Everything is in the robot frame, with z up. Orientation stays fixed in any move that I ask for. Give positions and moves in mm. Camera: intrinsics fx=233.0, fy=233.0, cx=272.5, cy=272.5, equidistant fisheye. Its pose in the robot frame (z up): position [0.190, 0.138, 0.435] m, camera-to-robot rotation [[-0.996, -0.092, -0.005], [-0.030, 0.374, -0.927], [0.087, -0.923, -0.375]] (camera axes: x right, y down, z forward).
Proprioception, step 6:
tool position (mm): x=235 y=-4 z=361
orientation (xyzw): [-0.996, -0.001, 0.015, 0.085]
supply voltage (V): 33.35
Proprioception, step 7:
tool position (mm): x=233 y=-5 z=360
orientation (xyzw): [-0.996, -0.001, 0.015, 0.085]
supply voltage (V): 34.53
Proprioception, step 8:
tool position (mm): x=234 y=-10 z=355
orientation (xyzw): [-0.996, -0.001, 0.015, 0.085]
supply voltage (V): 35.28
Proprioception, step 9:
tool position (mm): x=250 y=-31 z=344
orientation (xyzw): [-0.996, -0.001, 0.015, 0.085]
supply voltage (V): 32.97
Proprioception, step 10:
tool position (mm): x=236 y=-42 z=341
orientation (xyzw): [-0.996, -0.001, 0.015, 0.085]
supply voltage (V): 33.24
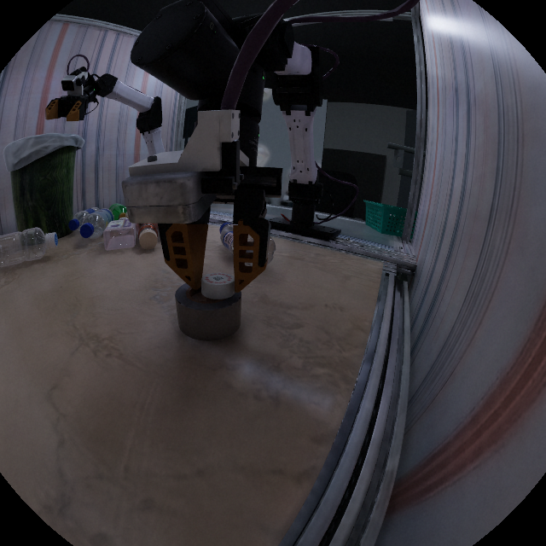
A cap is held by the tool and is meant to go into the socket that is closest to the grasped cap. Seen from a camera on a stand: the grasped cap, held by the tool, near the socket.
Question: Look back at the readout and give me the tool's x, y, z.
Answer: x=236 y=-42 z=341
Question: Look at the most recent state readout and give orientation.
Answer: [-0.996, -0.001, 0.015, 0.085]
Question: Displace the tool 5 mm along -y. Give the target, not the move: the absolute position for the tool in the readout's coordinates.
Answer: x=236 y=-47 z=341
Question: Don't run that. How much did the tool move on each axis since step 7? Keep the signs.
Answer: x=3 y=-37 z=-19
